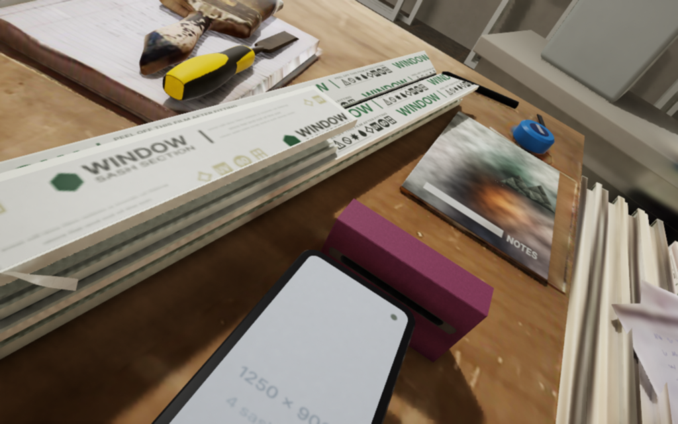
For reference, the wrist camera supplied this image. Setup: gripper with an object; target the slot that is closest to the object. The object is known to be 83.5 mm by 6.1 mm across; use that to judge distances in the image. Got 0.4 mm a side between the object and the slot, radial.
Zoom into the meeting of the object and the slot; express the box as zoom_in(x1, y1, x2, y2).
zoom_in(210, 94, 540, 424)
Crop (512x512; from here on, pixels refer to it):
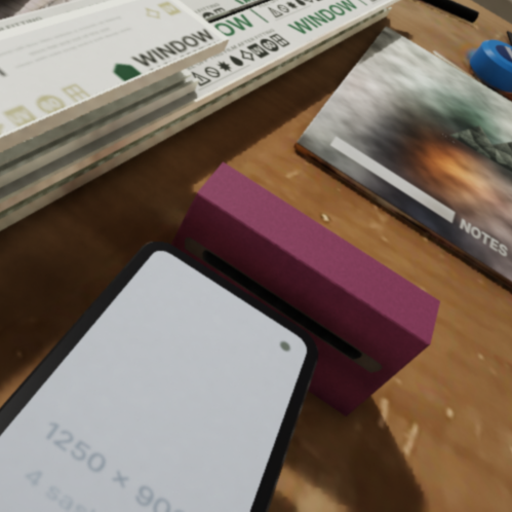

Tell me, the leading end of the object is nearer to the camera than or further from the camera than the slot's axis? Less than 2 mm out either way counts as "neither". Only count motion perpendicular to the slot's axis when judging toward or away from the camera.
Nearer

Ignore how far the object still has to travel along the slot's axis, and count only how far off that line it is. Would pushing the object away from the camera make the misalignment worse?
No

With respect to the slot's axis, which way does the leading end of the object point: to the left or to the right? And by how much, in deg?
Left, 2°

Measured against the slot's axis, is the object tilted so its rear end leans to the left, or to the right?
Right

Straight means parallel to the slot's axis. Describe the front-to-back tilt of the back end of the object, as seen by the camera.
Leaning toward the camera

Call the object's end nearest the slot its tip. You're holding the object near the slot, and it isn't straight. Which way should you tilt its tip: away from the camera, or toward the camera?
toward

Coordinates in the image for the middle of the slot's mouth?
x=279, y=304

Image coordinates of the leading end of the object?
x=235, y=290

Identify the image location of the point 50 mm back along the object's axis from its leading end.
x=188, y=370

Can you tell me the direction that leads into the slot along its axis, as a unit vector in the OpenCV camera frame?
[0.44, -0.51, 0.74]

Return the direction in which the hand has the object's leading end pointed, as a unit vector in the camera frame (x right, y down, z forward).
[0.37, -0.43, 0.82]

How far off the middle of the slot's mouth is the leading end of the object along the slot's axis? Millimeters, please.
20.7 mm

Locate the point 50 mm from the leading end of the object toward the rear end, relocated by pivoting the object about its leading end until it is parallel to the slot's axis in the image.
x=180, y=378

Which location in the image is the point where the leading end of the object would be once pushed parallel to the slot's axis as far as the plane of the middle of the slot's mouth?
x=253, y=260
